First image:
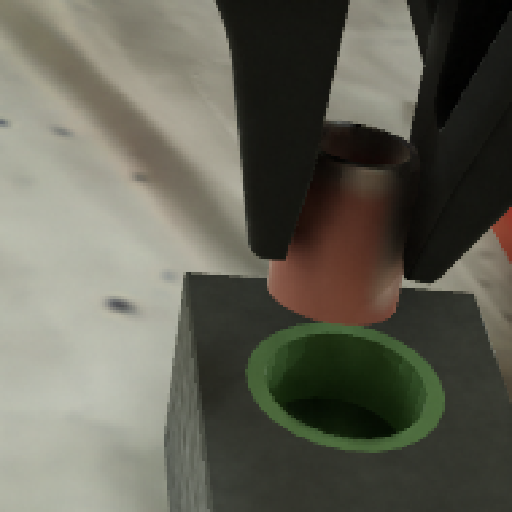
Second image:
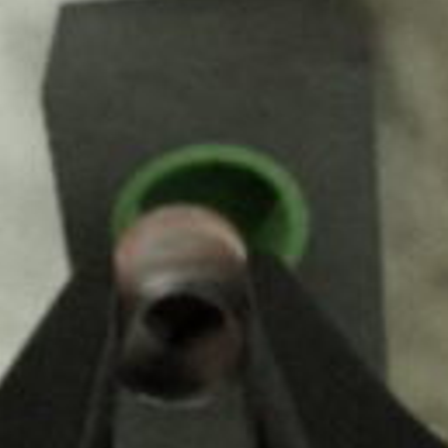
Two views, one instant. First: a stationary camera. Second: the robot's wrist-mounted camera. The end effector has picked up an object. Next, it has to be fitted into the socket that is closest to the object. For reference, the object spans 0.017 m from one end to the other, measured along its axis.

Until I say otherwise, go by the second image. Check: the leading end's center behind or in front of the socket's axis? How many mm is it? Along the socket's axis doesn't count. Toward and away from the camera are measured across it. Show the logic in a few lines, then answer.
The second image: leading end at (181, 265), socket at (209, 228)
The first image: leading end at (332, 294), socket at (346, 383)
Let g be the gap along the axis, d the offset away from the second image's camera, and s the offset to the right in the second image
s ≈ -3.3 mm
In the second image it looks 3.6 mm out along the axis: 0.54 g + 0.84 d + 0.02 s = 3.6
In the first image it looks 8.9 mm out along the axis: 0.77 g - 0.62 d + 0.16 s = 8.9
Solving: g = 10.4 mm, d = -2.3 mm
So: 2.3 mm in front
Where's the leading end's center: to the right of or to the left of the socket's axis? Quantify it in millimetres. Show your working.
Leading end at (181, 265), socket at (209, 228)
Gap along the axis ≈ 10.3 mm
Pushed straight in, it lands at (179, 212)
Its miss has a component of 29.3 px to the left
Scale that way ≈ 8.8 px/mm
Offset = 29.3 / 8.8 = 3.3 mm
So: 3.3 mm left
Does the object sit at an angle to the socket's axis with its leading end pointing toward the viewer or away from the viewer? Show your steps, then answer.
If it were straight, the object would be seen about 35° from end-on
It's seen about 24° from end-on
Its back end leans 35 - 24 = 11° toward the viewer, so its leading end points away from the viewer
So: away
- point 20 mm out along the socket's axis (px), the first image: (383, 235)
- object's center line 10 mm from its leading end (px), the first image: (349, 206)
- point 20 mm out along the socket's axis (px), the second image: (218, 340)
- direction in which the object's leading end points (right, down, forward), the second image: [-0.01, -0.17, 0.98]
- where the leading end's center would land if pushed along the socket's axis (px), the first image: (316, 367)
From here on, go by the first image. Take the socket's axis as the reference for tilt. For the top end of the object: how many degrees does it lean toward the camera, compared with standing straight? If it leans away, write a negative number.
-10°
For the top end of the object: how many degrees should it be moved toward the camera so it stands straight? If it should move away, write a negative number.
+10°
